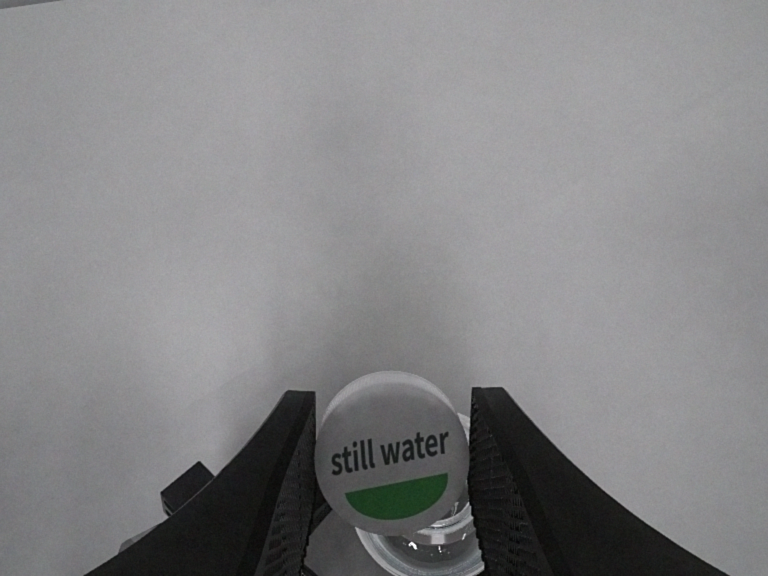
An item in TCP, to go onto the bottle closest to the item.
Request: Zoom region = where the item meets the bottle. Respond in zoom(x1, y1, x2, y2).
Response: zoom(170, 246, 500, 576)
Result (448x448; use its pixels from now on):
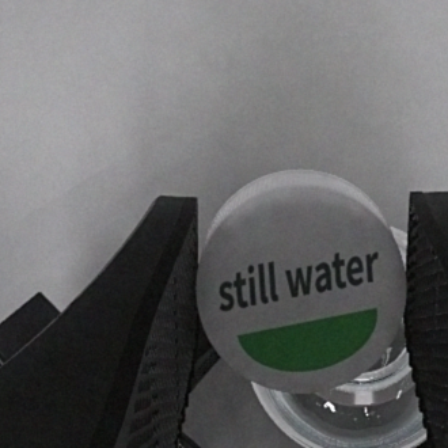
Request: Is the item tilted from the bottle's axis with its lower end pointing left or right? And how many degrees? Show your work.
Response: Lower end at (299, 266)
10 mm back along its center line: (301, 287)
If it were straight, that would be at (295, 256)
The difference has a component of 5.6 px right
At about 6.77 px/mm, that's 5.6 / 6.77 = 0.8 mm
Its top leans asin(0.8 / 10) = 5° that way, so its lower end points left
=> Left, 5 deg
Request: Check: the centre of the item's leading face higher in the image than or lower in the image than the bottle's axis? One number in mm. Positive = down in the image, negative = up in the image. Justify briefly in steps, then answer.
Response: Lower end at (299, 266), bottle at (356, 305)
Gap along the axis ≈ 15.2 mm
Pushed straight on, it lands at (305, 279)
Its miss has a component of 26.8 px up in the image
Scale that way ≈ 5.9 px/mm
Offset = 26.8 / 5.9 = 4.5 mm
=> -4.5
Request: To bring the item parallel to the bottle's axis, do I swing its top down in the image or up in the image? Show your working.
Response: Lower end at (299, 266)
10 mm back along its center line: (301, 287)
If it were straight, that would be at (295, 256)
The difference has a component of 30.2 px down in the image
At about 6.96 px/mm, that's 30.2 / 6.96 = 4.3 mm
Its top leans asin(4.3 / 10) = 25° that way, so its lower end points up in the image
=> Up
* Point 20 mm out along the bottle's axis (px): (356, 292)
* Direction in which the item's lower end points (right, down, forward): [-0.02, -0.04, 1.00]
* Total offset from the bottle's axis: 10.0 mm
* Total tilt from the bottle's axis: 26 deg
